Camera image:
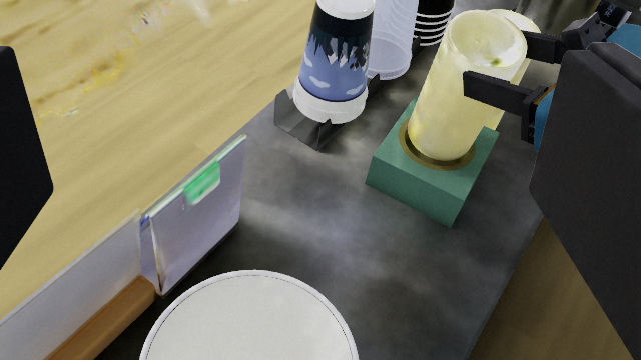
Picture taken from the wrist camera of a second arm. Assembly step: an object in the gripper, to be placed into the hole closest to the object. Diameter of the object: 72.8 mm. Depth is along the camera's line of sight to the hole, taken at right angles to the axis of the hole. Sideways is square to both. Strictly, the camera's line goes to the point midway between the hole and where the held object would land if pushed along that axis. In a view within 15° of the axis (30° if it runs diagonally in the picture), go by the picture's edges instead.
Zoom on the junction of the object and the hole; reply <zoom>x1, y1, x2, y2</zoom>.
<zoom>330, 0, 580, 250</zoom>
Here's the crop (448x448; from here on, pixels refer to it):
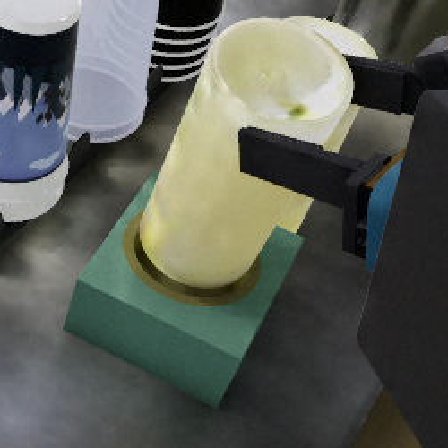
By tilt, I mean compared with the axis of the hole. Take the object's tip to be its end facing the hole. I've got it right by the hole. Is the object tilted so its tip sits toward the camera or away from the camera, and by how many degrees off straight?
Tip away from the camera, 8°
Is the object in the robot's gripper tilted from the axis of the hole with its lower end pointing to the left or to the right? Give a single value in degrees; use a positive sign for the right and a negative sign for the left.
-3
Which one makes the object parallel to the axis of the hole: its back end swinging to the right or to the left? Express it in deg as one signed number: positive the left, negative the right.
+3
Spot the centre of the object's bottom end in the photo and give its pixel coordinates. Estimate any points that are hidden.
x=196, y=240
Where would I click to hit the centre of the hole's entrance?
x=191, y=252
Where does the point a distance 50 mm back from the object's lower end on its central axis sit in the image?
x=221, y=189
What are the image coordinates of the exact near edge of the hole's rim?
x=175, y=292
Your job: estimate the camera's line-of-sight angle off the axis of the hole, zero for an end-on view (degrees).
46°
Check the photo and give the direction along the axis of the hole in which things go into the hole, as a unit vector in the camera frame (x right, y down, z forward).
[-0.11, 0.62, 0.77]
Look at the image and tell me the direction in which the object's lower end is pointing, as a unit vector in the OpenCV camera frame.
[-0.11, 0.51, 0.86]
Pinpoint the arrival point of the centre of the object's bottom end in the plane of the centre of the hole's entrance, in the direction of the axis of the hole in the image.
x=191, y=253
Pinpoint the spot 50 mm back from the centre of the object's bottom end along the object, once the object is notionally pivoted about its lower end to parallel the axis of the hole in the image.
x=220, y=180
